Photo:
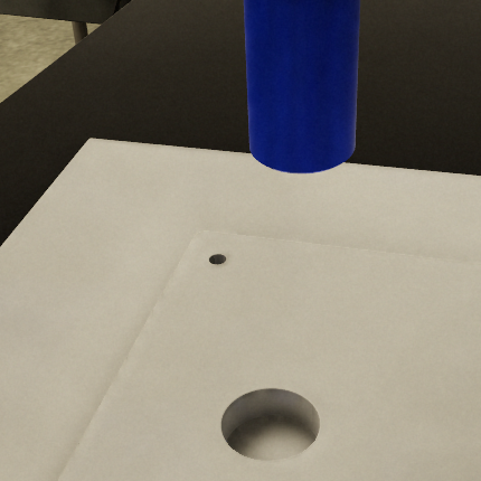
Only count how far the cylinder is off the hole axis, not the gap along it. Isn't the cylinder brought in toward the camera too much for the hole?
No
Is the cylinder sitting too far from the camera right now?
Yes
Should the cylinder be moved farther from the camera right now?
No
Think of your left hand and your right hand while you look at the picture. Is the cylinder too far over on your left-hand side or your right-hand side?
It's too far over on the right-hand side.
